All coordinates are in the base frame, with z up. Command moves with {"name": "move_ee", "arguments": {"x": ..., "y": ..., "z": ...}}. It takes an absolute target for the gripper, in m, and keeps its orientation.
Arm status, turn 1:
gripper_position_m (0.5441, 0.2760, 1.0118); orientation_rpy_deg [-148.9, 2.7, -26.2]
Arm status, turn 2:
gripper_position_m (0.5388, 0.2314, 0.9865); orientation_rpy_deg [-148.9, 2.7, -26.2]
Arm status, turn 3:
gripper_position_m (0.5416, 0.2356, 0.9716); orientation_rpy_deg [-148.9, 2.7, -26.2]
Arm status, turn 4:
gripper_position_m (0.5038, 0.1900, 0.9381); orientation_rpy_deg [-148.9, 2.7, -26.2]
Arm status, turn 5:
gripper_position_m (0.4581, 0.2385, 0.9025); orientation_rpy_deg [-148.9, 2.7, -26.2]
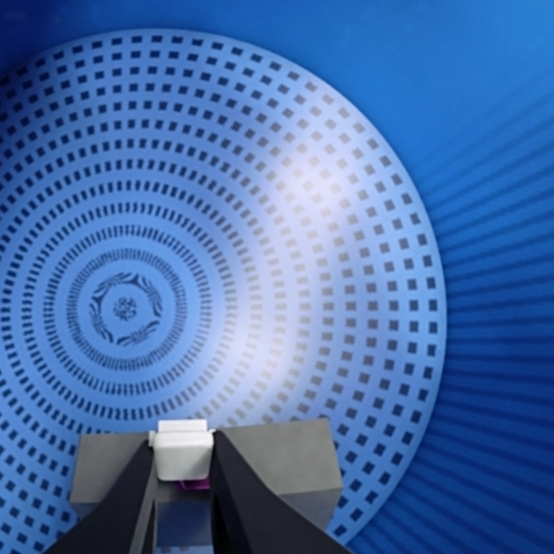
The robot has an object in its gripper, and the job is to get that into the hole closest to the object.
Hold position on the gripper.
{"name": "move_ee", "arguments": {"x": 0.4581, "y": 0.2385, "z": 0.9025}}

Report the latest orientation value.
[-148.9, 2.7, -26.2]

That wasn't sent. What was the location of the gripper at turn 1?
(0.5441, 0.2760, 1.0118)

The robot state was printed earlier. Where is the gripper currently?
(0.4581, 0.2385, 0.9025)
